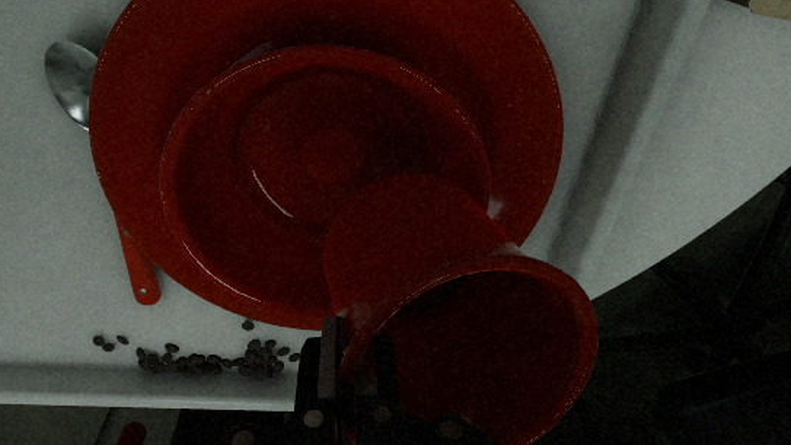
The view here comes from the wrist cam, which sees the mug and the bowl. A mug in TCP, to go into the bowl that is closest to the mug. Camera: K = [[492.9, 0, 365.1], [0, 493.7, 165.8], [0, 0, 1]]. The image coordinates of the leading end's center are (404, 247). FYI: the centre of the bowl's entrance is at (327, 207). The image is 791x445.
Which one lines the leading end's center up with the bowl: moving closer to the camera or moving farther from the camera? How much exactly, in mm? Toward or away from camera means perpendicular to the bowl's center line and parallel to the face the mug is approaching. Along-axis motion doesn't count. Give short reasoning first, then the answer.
Leading end at (404, 247), bowl at (327, 207)
Gap along the axis ≈ 21.6 mm
Pushed straight in, it lands at (400, 219)
Its miss has a component of 15.9 px farther from the camera
Scale that way ≈ 1.59 px/mm
Offset = 15.9 / 1.59 = 10.0 mm
=> Closer, 10.0 mm
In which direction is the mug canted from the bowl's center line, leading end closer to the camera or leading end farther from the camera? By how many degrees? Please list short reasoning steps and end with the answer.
Leading end at (404, 247)
50 mm back along its center line: (441, 315)
If it were straight, that would be at (416, 332)
The difference has a component of 13.1 px closer to the camera
At about 1.79 px/mm, that's 13.1 / 1.79 = 7.3 mm
Its back end leans asin(7.3 / 50) = 8° that way, so its leading end points farther from the camera
=> Farther, 8°
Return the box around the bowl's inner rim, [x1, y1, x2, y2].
[166, 56, 482, 315]
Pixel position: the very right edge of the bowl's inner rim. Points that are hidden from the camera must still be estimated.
(482, 200)
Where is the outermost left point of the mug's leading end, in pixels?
(323, 259)
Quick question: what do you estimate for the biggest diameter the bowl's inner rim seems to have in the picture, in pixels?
317 px
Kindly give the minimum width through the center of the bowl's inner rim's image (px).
257 px
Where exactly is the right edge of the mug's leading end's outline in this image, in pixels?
(481, 236)
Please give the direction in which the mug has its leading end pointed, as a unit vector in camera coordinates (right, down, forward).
[-0.21, -0.37, 0.90]
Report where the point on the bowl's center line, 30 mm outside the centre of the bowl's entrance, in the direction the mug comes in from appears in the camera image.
(324, 246)
